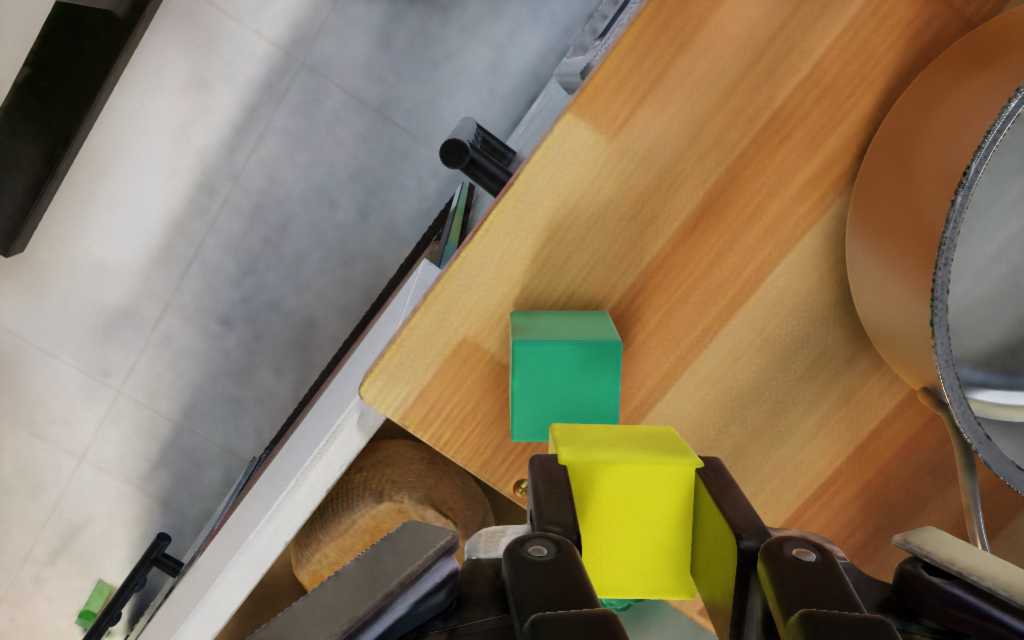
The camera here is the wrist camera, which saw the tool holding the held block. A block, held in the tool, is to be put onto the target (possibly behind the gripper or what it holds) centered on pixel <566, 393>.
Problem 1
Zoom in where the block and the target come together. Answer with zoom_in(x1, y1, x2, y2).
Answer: zoom_in(420, 270, 790, 640)
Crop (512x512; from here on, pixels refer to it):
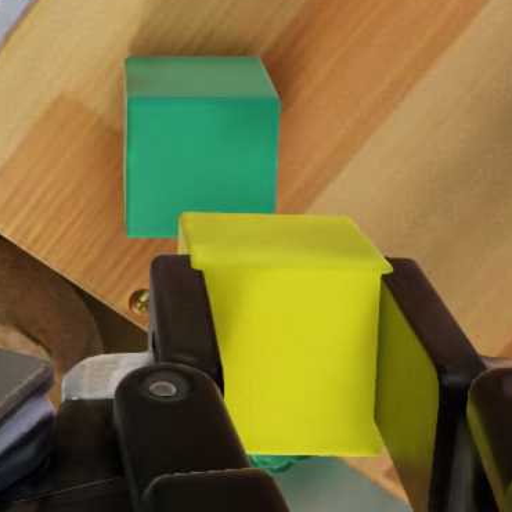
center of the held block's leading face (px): (261, 296)
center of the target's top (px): (202, 170)
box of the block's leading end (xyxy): [172, 210, 350, 380]
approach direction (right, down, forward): [-0.02, -0.29, 0.96]
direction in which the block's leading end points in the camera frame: [-0.02, -0.12, 0.99]
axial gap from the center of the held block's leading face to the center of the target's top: 28.5 mm
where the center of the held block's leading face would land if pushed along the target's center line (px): (241, 224)
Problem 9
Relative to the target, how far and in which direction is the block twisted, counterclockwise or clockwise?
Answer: It's twisted 1.5° clockwise.
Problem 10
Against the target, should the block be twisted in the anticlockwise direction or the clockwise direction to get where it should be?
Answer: anticlockwise
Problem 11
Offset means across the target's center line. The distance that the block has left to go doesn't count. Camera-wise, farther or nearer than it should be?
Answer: Farther
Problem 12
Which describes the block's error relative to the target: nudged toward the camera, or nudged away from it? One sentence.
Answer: It's nudged away from the camera.
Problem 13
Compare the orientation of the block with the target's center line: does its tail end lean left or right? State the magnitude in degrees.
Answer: right, 2.4°
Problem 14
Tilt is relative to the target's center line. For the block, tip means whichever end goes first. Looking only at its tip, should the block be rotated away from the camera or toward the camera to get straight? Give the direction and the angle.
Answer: Toward the camera, 9.8°
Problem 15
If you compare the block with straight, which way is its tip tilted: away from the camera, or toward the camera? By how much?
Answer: Away from the camera, 9.8 degrees
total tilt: 10.1°
